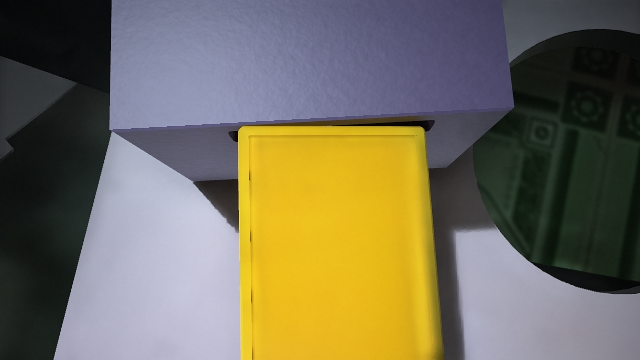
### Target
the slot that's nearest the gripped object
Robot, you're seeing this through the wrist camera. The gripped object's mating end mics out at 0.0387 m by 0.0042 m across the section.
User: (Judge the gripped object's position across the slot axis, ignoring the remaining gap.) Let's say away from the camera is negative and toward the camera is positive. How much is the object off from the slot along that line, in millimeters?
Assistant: +5 mm

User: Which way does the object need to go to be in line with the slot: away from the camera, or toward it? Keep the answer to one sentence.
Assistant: It needs to go away from the camera.

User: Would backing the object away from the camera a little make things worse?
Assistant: No
